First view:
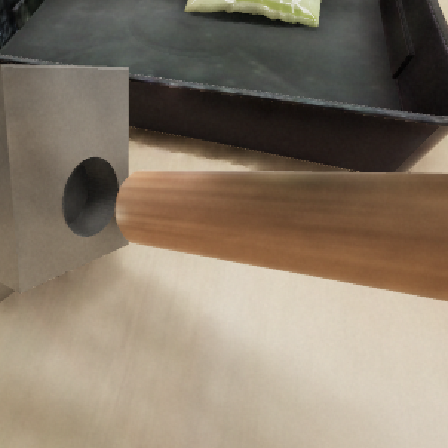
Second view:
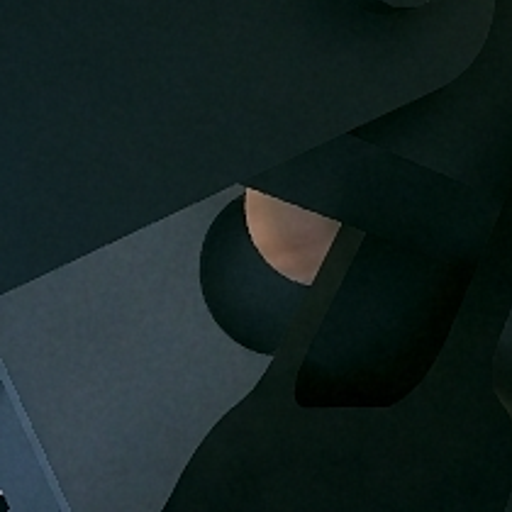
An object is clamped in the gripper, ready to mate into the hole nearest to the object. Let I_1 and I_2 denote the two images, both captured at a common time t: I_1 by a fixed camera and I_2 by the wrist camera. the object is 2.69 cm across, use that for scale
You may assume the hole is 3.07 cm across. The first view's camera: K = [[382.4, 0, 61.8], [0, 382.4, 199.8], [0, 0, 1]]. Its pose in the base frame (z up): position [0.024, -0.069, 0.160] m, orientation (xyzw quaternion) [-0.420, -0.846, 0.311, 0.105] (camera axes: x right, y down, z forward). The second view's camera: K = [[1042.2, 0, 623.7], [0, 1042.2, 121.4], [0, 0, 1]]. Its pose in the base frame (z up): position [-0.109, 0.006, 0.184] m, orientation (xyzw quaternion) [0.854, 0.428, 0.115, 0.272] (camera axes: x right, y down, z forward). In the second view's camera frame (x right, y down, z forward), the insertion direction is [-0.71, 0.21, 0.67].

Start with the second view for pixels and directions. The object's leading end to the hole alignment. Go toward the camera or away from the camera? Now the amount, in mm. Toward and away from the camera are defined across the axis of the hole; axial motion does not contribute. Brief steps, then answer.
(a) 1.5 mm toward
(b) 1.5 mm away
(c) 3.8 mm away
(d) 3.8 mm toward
The second view: leading end at (318, 208), hole at (283, 268)
The first view: leading end at (136, 206), hole at (92, 197)
Let g be the gap along the axis, d the offset away from the second view's camera, and s the offset downward in the second view
s ≈ -8.6 mm
In the second view it looks 7.8 mm out along the axis: 0.48 g + 0.88 d + 0.04 s = 7.8
In the first view it looks 16.4 mm out along the axis: 0.75 g + 0.13 d - 0.65 s = 16.4
Solving: g = 14.1 mm, d = 1.5 mm
=> a
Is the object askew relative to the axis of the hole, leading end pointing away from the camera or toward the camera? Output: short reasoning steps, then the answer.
If it were straight, the object would be seen about 31° from end-on
It's seen about 25° from end-on
Its tail end leans 31 - 25 = 6° toward the camera, so its leading end points away from the camera
=> Away
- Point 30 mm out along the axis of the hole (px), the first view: (160, 212)
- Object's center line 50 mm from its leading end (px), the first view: (286, 221)
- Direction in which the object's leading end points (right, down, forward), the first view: [-0.67, -0.07, 0.74]
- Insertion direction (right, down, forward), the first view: [-0.67, -0.16, 0.72]
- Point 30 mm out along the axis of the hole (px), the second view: (374, 246)
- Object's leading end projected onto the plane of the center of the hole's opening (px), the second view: (278, 220)
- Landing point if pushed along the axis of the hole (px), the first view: (107, 200)
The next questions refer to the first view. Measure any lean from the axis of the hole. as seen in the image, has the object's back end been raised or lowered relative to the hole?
it's been raised.
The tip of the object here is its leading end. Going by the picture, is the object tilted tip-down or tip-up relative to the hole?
tip-down
